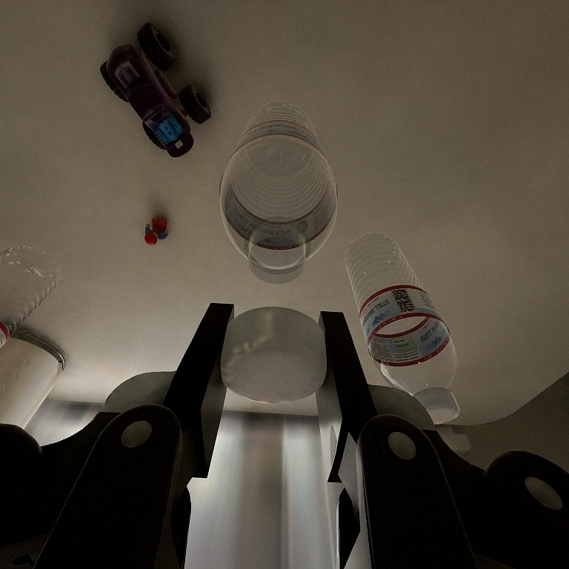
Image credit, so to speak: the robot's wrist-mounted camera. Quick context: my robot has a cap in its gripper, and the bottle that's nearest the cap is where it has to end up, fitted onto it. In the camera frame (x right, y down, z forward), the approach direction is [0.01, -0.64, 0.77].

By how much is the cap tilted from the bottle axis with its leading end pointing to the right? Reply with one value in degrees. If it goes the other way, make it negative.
0.6
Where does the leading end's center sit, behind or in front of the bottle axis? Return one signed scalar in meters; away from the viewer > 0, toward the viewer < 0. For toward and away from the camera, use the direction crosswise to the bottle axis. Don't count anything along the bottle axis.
0.0005
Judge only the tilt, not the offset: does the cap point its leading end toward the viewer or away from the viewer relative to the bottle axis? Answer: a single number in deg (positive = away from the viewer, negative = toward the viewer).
0.0
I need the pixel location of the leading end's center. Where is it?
(274, 341)
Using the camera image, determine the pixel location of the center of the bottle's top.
(276, 261)
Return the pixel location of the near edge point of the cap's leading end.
(276, 305)
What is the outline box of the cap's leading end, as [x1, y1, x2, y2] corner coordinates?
[223, 305, 325, 370]
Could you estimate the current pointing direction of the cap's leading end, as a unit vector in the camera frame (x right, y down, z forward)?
[0.02, -0.63, 0.77]
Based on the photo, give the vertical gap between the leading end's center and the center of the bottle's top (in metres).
0.0385
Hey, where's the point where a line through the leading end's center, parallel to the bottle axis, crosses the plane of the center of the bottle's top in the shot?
(277, 262)
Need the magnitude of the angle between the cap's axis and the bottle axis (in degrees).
0.6
